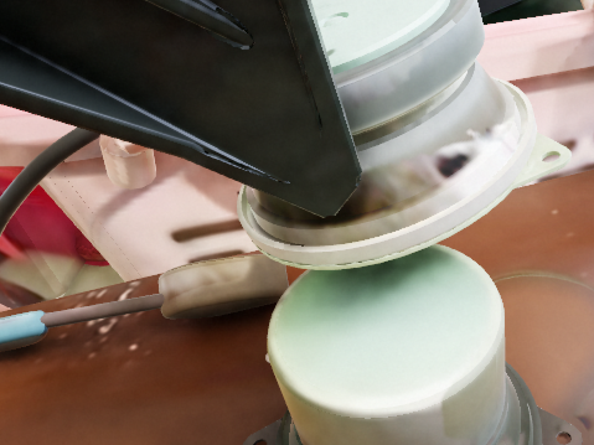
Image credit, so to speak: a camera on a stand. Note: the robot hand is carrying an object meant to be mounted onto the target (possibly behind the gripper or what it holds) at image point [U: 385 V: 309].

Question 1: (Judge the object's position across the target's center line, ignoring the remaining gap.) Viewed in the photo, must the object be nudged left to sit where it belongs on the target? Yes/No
Yes
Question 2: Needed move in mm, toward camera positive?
29.1 mm
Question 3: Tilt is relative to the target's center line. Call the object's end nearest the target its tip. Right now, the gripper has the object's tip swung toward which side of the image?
Right
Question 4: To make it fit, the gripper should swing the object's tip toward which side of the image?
Left
